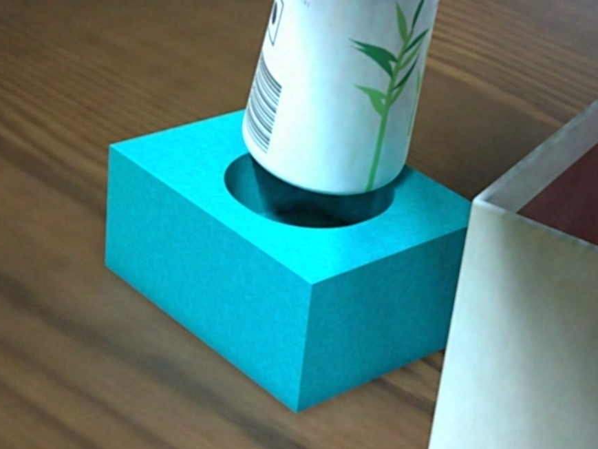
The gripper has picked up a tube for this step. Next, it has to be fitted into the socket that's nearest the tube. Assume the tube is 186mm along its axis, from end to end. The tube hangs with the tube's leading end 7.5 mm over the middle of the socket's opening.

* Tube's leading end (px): [323, 144]
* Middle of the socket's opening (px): [309, 183]
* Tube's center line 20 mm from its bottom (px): [336, 88]
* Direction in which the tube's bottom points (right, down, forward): [-0.19, 0.74, 0.64]
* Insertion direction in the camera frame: [-0.11, 0.86, 0.50]
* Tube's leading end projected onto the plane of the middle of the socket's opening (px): [321, 167]
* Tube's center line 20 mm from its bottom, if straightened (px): [331, 82]
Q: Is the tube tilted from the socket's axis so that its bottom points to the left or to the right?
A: Left
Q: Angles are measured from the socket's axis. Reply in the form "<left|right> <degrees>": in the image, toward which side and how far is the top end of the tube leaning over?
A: right 5
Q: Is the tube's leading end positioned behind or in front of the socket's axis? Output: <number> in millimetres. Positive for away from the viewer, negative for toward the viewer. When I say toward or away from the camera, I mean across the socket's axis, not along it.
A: +11
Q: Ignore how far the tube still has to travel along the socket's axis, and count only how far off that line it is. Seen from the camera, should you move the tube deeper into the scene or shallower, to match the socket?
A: Shallower
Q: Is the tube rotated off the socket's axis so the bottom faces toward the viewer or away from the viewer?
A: Away
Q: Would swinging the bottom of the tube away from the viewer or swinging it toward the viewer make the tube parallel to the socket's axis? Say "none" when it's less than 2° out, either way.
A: Toward
